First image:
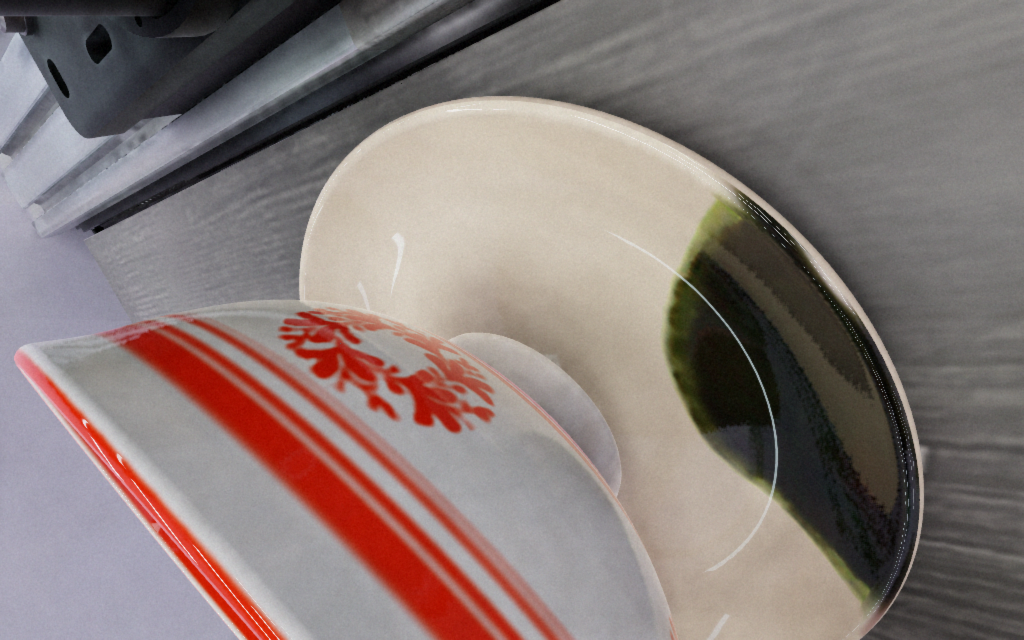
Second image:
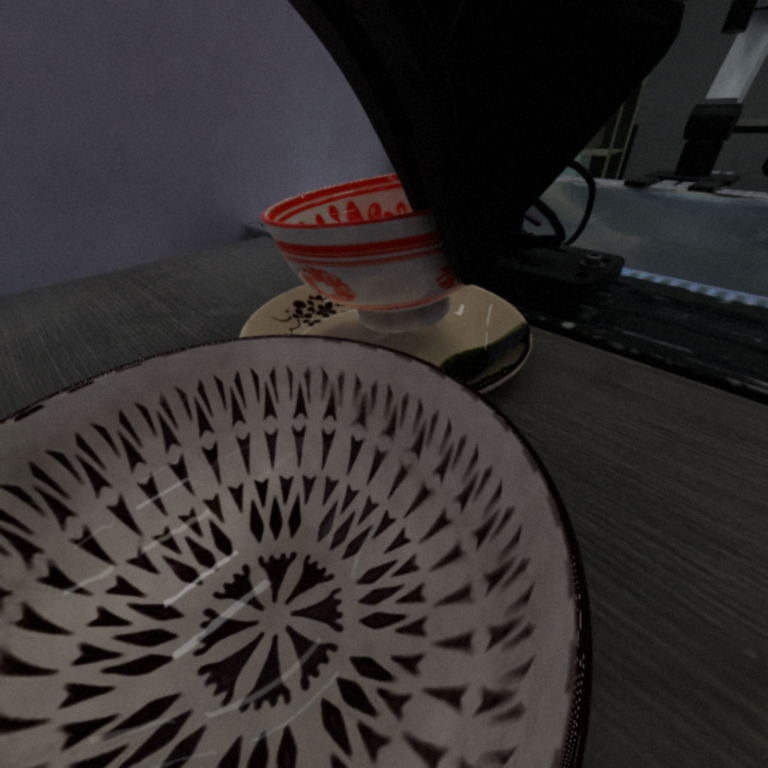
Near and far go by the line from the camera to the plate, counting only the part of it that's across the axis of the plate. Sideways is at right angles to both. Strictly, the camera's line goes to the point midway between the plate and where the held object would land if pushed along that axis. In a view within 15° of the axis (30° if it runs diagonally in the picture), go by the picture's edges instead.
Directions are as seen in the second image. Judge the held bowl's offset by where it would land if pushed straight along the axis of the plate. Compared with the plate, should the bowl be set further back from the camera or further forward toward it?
Further forward
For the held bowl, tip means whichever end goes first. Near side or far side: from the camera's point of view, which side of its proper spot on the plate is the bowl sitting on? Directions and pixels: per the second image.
Far side
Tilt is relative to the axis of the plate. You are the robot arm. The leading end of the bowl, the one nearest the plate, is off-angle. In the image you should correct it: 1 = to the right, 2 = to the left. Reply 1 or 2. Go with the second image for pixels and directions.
2
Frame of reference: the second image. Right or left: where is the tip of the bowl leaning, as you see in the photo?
right
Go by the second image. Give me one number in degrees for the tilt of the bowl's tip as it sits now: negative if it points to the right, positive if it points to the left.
-7°
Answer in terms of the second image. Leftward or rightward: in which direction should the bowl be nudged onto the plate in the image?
Leftward
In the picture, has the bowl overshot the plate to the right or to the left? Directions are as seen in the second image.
It has overshot to the right.
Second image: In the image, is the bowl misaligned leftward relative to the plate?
No
